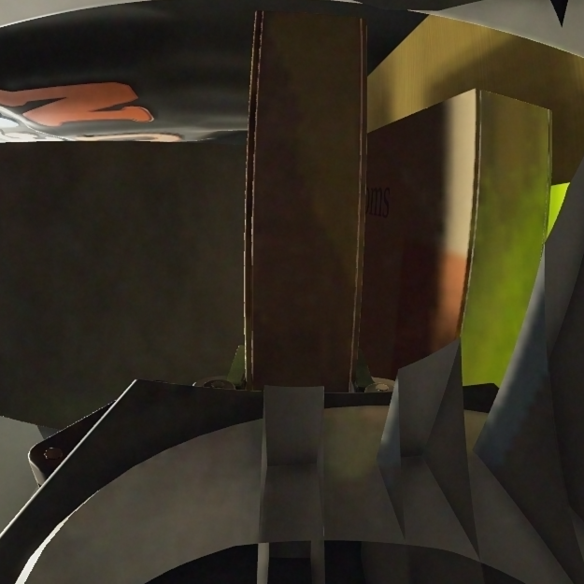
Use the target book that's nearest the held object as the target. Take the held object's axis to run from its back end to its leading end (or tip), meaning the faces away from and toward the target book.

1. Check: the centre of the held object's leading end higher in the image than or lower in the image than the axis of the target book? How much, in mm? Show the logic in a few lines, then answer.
Leading end at (323, 316), target book at (369, 336)
Gap along the axis ≈ 25.2 mm
Pushed straight on, it lands at (363, 316)
Its miss has a component of 20.3 px toward the top of the picture
Scale that way ≈ 1.68 px/mm
Offset = 20.3 / 1.68 = 12.1 mm
So: 12.1 mm higher
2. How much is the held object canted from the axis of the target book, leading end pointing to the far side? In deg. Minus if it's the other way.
-5
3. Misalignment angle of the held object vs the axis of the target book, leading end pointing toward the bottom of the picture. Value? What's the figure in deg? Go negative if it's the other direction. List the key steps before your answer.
Leading end at (323, 316)
30 mm back along its center line: (271, 316)
If it were straight, that would be at (272, 316)
The difference has a component of 0.3 px toward the bottom of the picture
At about 1.72 px/mm, that's 0.3 / 1.72 = 0.2 mm
Its back end leans asin(0.2 / 30) = 0° that way
So: 0
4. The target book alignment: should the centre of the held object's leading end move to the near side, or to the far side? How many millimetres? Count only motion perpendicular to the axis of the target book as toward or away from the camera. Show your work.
Leading end at (323, 316), target book at (369, 336)
Gap along the axis ≈ 25.2 mm
Pushed straight on, it lands at (363, 316)
Its miss has a component of 5.7 px to the far side
Scale that way ≈ 0.57 px/mm
Offset = 5.7 / 0.57 = 10.0 mm
So: 10.0 mm to the near side
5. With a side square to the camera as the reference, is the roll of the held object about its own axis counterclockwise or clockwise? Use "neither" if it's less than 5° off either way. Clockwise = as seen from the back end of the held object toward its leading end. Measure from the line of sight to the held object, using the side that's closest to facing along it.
Clockwise
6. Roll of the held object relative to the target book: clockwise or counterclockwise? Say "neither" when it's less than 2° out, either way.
neither
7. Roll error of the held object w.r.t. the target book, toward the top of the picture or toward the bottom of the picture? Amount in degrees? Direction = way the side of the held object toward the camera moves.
1° up
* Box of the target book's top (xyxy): [322, 86, 475, 579]
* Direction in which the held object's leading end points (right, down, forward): [0.99, 0.02, 0.11]
